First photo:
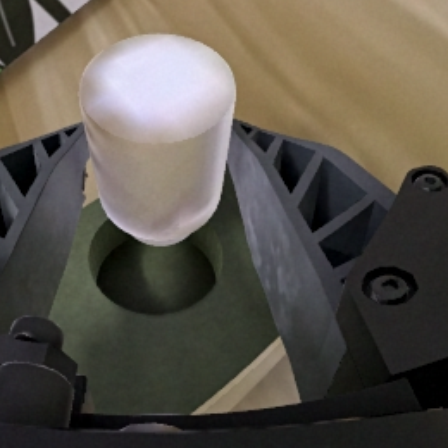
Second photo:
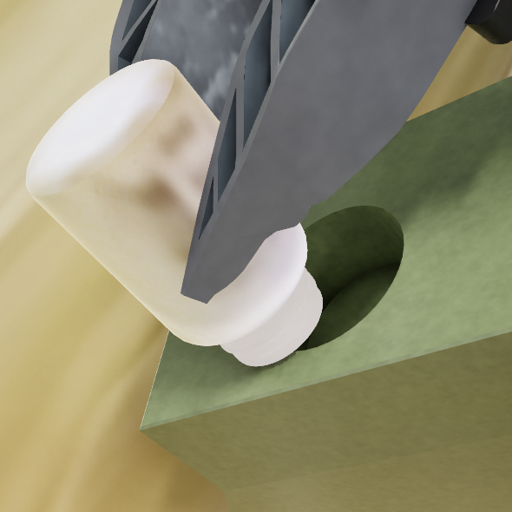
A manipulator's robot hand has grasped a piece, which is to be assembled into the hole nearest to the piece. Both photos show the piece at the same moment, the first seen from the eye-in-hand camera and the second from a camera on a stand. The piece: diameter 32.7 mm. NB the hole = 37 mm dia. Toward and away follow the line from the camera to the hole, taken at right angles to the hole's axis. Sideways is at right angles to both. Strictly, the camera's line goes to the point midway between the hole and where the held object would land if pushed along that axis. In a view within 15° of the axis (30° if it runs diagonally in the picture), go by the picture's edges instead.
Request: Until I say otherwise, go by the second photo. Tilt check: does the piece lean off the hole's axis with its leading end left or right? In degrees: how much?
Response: Left, 3.4 deg
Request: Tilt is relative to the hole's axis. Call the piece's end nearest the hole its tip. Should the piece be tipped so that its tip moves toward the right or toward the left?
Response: Its tip should move toward the right.
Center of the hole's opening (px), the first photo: x=155, y=255
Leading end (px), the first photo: x=160, y=213
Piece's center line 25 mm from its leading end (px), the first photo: x=159, y=166
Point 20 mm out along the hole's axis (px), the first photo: x=154, y=218
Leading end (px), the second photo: x=276, y=322
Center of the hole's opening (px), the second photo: x=325, y=275
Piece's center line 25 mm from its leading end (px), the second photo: x=204, y=242
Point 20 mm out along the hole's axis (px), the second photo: x=267, y=214
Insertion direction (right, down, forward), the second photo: [0.59, 0.57, 0.57]
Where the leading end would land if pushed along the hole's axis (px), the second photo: x=279, y=324
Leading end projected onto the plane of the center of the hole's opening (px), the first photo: x=160, y=214
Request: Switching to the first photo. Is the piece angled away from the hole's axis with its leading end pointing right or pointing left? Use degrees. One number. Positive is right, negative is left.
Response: 0.5
